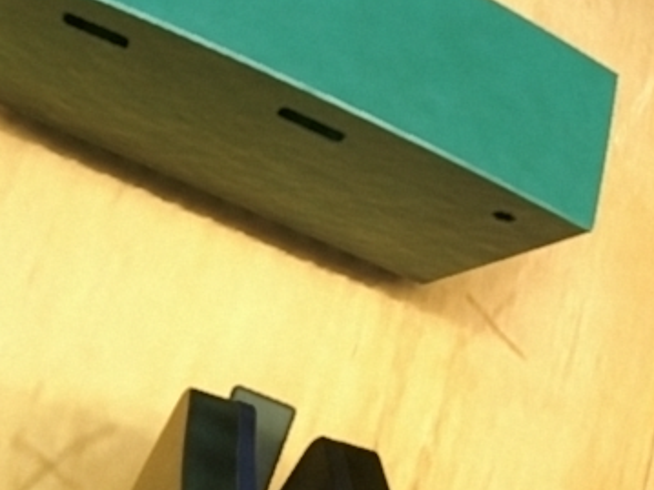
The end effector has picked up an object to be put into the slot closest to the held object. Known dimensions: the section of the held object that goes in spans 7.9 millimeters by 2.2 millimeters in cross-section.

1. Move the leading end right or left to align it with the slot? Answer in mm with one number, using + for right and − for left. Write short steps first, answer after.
Leading end at [266, 395], slot at [311, 124]
Gap along the axis ≈ 34.6 mm
Pushed straight in, it lands at [356, 132]
Its miss has a component of 44.9 px right
Scale that way ≈ 7.82 px/mm
Offset = 44.9 / 7.82 = 5.7 mm
Final answer: -5.7
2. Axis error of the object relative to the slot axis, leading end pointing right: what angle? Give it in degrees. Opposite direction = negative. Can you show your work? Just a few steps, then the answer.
Leading end at [266, 395]
10 mm back along its center line: [236, 477]
If it were straight, that would be at [237, 477]
The difference has a component of 0.9 px left
At about 8.88 px/mm, that's 0.9 / 8.88 = 0.1 mm
Its rear end leans asin(0.1 / 10) = 1° that way, so its leading end points right
Final answer: 1
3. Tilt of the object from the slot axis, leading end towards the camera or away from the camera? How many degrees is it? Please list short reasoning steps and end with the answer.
If it were straight, the object would be seen about 85° from end-on
It's seen about 84° from end-on
Its rear end leans 85 - 84 = 1° towards the camera, so its leading end points away from the camera
Final answer: 1° away
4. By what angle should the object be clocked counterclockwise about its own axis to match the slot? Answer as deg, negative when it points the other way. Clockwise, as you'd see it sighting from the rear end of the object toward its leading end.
-4
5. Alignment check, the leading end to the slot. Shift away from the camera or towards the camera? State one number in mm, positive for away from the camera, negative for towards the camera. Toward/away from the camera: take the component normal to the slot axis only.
2.3
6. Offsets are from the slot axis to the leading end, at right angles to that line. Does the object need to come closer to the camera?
No.
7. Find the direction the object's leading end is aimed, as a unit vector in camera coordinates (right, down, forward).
[0.34, -0.89, 0.29]
